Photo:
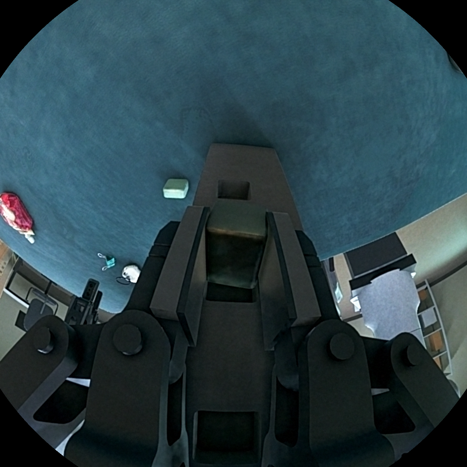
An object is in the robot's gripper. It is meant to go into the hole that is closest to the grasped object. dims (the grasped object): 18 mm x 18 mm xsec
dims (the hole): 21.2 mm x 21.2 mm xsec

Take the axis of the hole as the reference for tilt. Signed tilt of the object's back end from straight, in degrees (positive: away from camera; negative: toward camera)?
+11.1°
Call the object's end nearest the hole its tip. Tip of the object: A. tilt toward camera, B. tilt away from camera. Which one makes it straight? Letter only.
B
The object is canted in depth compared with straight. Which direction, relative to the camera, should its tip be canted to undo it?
Away from the camera
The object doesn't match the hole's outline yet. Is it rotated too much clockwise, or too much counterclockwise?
It's rotated too much clockwise.
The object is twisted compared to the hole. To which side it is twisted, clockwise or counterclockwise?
Clockwise
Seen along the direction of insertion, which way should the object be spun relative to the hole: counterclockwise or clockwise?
It should be spun counterclockwise.
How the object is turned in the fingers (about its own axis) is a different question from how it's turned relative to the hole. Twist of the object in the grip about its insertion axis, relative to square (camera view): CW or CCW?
CW
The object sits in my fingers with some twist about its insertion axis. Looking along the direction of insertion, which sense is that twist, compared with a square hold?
Clockwise
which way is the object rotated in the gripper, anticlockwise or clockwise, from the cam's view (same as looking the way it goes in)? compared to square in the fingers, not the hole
clockwise
